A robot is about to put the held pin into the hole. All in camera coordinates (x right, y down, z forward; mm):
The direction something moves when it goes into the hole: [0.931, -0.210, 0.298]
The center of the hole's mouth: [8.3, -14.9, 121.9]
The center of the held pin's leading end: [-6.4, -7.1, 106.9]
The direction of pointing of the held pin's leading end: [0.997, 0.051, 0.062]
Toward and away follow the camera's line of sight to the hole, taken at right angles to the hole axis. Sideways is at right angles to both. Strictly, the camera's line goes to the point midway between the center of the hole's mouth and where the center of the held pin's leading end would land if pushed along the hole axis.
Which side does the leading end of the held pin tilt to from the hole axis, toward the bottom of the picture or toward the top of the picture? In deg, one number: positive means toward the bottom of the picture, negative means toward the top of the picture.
14
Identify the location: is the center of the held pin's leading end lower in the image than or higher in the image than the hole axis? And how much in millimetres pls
4 mm lower
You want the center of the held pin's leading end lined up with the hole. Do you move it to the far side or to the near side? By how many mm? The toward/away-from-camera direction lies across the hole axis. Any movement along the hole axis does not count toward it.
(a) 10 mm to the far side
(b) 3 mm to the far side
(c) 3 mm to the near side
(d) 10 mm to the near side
a
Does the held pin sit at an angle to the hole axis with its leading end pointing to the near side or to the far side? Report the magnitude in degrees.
15° to the near side
